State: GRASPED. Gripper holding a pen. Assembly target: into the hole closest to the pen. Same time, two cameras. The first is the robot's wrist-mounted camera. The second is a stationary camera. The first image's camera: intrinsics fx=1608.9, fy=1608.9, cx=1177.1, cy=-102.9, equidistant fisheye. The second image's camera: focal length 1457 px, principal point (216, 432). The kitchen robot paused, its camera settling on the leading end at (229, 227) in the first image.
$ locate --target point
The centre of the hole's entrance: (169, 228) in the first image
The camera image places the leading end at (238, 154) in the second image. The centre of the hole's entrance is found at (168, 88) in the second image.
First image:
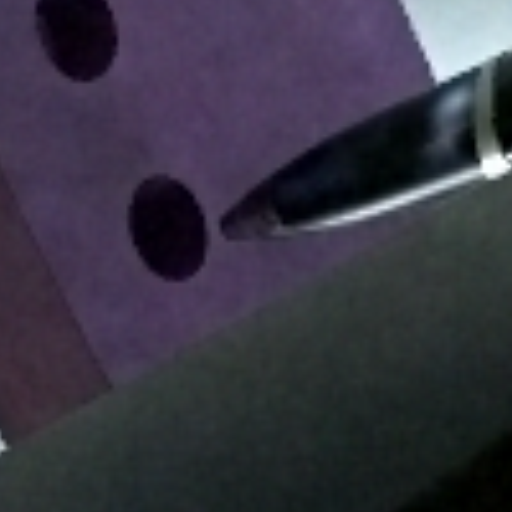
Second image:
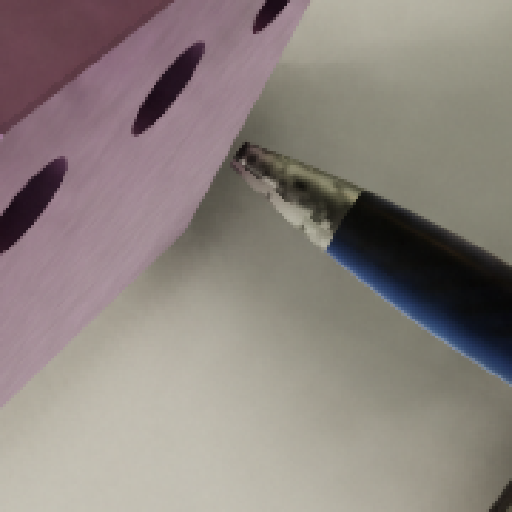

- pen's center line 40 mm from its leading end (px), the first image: (442, 142)
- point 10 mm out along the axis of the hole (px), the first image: (218, 212)

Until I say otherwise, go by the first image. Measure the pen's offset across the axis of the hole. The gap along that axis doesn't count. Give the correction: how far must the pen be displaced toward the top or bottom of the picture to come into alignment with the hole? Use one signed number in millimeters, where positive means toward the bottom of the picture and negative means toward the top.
-2.0 mm

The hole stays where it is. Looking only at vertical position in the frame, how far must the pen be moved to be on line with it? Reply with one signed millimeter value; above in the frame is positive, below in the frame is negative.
+2.0 mm
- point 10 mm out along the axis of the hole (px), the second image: (235, 142)
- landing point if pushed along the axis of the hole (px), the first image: (172, 243)

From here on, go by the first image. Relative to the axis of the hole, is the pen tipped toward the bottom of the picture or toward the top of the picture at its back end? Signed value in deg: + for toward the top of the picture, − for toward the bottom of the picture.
+3

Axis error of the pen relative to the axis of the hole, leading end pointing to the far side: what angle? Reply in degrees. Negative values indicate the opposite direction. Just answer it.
+6
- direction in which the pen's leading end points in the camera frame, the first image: [-0.90, 0.34, 0.28]

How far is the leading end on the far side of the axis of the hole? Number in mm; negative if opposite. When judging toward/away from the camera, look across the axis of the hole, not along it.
-0.2

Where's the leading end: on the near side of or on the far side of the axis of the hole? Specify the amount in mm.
near side, 0.2 mm
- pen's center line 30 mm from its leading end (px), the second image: (462, 294)
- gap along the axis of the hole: 11.4 mm
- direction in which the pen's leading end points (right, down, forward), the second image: [-0.84, -0.54, 0.07]
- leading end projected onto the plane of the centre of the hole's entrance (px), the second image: (161, 92)
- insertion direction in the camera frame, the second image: [-0.77, -0.63, 0.05]
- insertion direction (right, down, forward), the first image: [-0.94, 0.29, 0.18]

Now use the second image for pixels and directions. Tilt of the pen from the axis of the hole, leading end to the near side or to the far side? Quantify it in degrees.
0 deg

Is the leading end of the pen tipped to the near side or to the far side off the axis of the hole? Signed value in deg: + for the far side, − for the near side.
0
